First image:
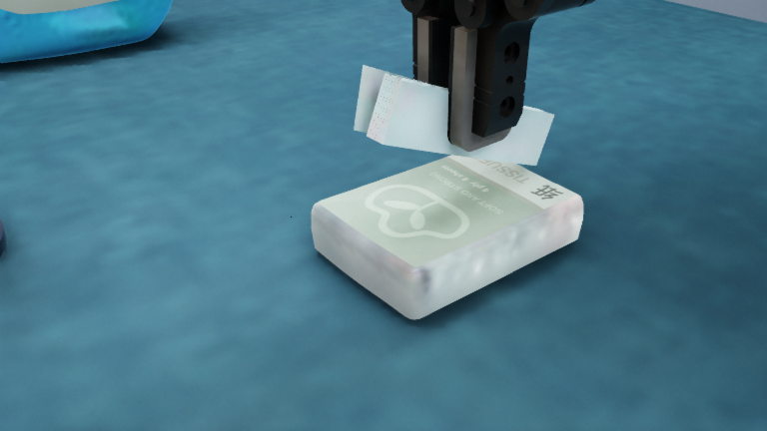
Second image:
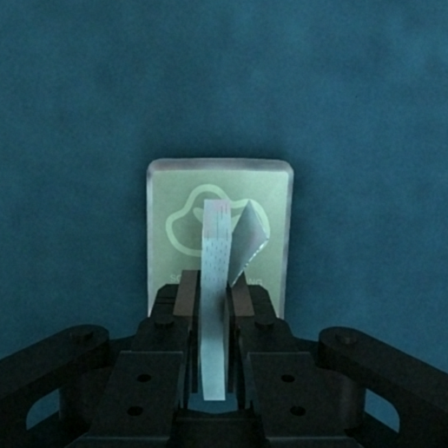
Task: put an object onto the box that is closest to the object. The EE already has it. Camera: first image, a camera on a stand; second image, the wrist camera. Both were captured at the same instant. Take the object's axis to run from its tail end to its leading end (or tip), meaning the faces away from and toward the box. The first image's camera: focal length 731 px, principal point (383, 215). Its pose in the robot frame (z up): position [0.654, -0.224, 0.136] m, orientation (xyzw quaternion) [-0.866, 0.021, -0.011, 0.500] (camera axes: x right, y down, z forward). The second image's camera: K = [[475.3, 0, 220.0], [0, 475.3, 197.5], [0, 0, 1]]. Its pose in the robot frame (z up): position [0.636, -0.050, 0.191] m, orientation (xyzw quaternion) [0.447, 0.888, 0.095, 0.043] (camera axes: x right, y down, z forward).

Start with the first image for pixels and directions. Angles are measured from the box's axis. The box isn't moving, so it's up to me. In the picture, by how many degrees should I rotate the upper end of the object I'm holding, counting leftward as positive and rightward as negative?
15°

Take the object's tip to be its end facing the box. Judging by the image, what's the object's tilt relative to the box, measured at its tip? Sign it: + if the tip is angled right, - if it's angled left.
-15°

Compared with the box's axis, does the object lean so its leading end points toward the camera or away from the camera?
toward

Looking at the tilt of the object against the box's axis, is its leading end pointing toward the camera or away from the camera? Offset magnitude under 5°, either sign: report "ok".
toward

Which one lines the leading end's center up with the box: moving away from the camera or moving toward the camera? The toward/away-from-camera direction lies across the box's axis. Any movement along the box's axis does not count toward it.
toward

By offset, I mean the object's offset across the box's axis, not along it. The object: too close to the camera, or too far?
Too far
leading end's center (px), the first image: (456, 151)
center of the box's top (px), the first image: (450, 196)
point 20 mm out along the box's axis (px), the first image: (452, 140)
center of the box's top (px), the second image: (218, 265)
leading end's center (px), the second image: (219, 287)
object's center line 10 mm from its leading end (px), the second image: (219, 309)
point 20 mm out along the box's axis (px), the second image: (218, 286)
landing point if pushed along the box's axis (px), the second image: (218, 271)
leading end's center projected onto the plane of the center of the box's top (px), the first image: (454, 193)

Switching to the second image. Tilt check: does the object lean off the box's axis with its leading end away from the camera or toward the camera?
toward

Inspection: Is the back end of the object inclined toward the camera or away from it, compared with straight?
The back end is inclined 22° away from the camera.
